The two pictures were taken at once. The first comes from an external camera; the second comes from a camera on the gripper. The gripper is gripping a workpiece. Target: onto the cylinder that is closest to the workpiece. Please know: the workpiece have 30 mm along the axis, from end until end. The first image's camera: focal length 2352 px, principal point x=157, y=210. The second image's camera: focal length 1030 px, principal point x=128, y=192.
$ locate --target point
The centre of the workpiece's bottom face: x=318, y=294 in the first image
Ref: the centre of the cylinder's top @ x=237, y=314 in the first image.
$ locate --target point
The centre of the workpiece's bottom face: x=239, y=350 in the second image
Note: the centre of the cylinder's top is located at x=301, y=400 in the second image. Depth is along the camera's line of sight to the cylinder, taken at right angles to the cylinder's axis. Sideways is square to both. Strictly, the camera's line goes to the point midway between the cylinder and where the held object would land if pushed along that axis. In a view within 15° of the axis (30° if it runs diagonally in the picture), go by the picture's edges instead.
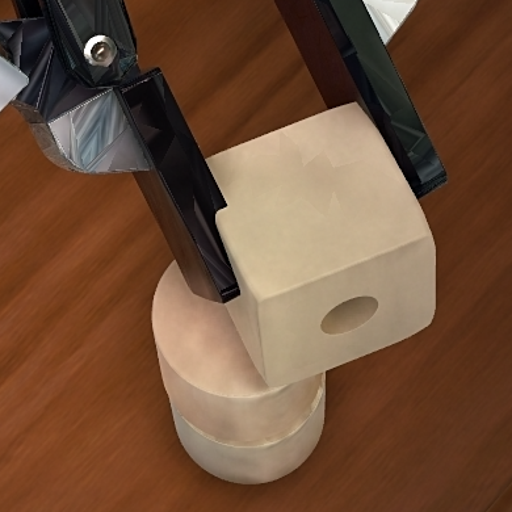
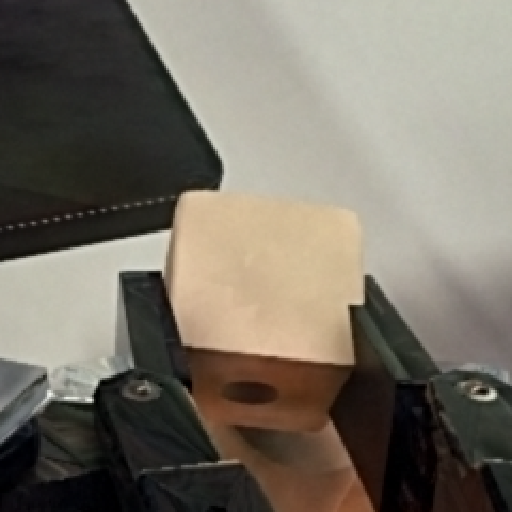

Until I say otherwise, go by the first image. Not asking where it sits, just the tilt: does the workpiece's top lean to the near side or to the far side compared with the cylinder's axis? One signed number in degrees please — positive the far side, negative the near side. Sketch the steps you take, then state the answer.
Lower end at x=318, y=294
20 mm back along its center line: x=312, y=230
If it were straight, that would be at x=320, y=256
The difference has a component of 26.8 px to the far side
At about 6.04 px/mm, that's 26.8 / 6.04 = 4.4 mm
Its top leans asin(4.4 / 20) = 13° that way, so its lower end points to the near side
Answer: 13
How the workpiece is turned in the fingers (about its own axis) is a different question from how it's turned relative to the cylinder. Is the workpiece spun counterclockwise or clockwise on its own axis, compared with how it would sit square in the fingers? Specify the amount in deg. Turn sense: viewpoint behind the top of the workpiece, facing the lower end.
clockwise, 8°
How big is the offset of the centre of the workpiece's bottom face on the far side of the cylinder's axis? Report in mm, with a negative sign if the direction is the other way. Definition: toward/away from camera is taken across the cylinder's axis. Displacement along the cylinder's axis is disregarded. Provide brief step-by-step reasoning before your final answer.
The first image: lower end at x=318, y=294, cylinder at x=237, y=314
The second image: lower end at x=239, y=350, cylinder at x=301, y=400
Let g be the gap along the axis, d the offset away from the first image's camera, and s the offset to the right in the first image
s ≈ 13.2 mm
In the first image it looks 2.7 mm out along the axis: 0.29 g + 0.96 d - 0.06 s = 2.7
In the second image it looks 3.4 mm out along the axis: 0.6 g - 0.79 d + 0.05 s = 3.4
Solving: g = 6.7 mm, d = 1.6 mm
Answer: 1.6
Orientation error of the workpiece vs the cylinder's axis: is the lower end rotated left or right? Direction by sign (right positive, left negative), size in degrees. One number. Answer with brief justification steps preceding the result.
Lower end at x=318, y=294
20 mm back along its center line: x=312, y=230
If it were straight, that would be at x=320, y=256
The difference has a component of 8.3 px left
At about 6.38 px/mm, that's 8.3 / 6.38 = 1.3 mm
Its top leans asin(1.3 / 20) = 4° that way, so its lower end points right
Answer: 4
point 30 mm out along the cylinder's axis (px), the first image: x=235, y=257
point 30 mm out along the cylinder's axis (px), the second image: x=346, y=294
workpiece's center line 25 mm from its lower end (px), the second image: x=263, y=287
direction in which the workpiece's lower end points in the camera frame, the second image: [-0.06, 0.53, 0.85]
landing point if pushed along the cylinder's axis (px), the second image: x=232, y=372
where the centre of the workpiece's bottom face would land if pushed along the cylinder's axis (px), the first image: x=317, y=305
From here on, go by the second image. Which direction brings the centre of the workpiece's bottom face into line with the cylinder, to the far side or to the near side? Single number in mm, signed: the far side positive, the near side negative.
0.0
